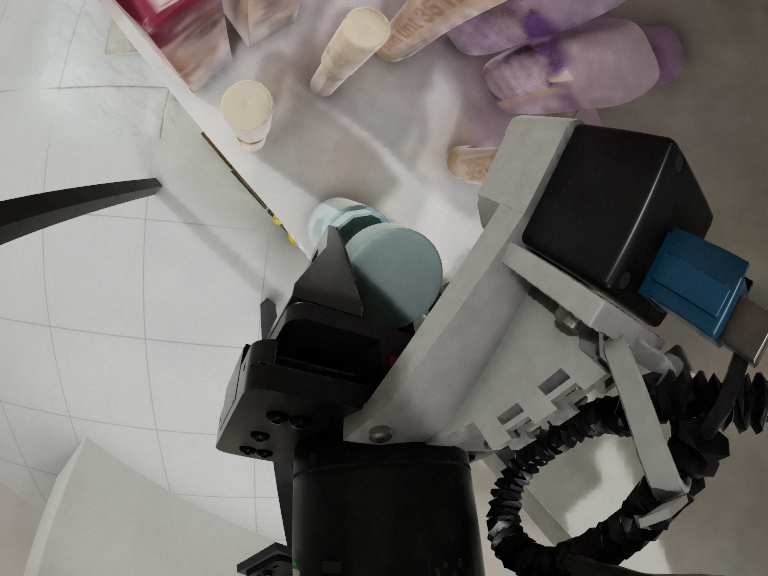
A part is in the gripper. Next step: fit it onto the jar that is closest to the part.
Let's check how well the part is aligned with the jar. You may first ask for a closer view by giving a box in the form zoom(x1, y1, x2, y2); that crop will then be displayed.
zoom(300, 170, 460, 330)
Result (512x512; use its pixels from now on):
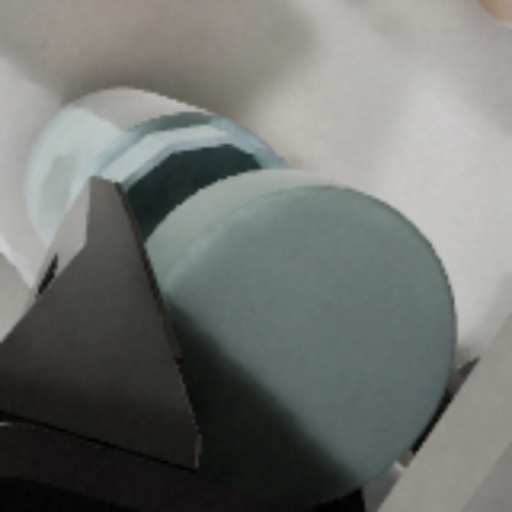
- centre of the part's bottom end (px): [267, 321]
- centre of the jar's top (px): [211, 252]
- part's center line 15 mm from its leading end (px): [307, 354]
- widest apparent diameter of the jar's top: 233 px
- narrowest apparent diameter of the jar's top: 215 px
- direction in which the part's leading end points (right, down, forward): [-0.33, -0.32, 0.89]
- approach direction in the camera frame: [-0.34, -0.32, 0.89]
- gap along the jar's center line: 23 mm
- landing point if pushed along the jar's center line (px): [216, 279]
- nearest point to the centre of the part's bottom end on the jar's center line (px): [262, 289]
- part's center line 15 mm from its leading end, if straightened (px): [308, 354]

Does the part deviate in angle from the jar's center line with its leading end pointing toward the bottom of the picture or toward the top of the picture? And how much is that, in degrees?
0°

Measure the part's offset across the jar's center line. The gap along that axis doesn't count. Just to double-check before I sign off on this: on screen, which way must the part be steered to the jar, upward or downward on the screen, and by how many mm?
Upward, 4 mm

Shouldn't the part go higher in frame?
Yes

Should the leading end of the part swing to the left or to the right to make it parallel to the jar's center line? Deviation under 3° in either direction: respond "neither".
neither

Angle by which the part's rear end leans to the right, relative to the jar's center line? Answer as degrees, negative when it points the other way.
0
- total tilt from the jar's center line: 0°
